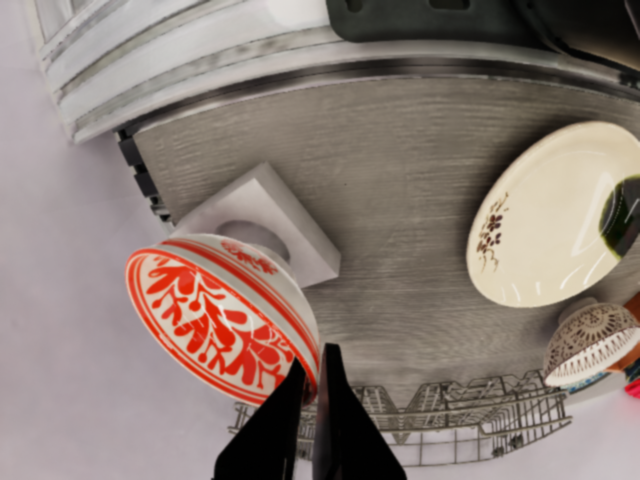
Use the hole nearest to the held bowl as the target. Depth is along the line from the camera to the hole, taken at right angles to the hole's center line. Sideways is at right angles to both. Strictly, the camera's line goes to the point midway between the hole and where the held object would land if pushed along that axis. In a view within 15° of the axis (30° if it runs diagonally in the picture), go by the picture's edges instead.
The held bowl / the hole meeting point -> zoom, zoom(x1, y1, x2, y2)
zoom(170, 210, 400, 440)
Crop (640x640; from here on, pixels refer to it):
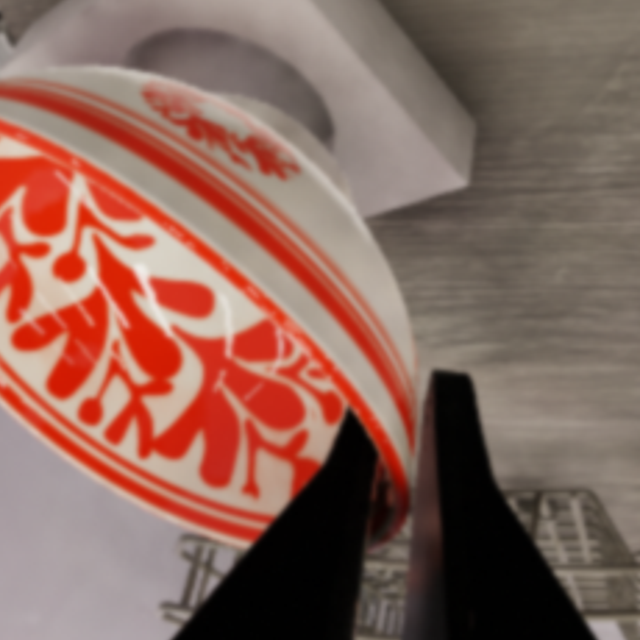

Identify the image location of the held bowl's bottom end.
(258, 183)

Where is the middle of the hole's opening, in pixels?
(221, 119)

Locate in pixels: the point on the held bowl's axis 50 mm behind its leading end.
(131, 344)

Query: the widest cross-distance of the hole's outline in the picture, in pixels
231 px

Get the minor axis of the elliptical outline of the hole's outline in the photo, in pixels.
150 px

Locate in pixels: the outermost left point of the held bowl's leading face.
(169, 124)

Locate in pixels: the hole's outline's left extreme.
(116, 74)

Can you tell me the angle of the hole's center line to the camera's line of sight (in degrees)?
50 deg

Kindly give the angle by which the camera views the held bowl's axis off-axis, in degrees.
51 deg

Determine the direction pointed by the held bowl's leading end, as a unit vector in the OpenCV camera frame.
[0.34, -0.51, 0.79]

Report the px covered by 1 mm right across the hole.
4.3

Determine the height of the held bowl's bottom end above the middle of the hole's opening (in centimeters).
1.13 cm

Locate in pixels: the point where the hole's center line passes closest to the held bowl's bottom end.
(206, 155)

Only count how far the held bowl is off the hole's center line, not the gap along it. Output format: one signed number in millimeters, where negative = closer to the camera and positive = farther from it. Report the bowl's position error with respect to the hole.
2.3

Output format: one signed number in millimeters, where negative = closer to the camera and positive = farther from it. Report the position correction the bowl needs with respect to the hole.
-2.3

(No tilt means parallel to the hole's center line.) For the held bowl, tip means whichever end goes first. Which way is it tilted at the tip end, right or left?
right

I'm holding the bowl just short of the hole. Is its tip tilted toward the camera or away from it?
Away from the camera.
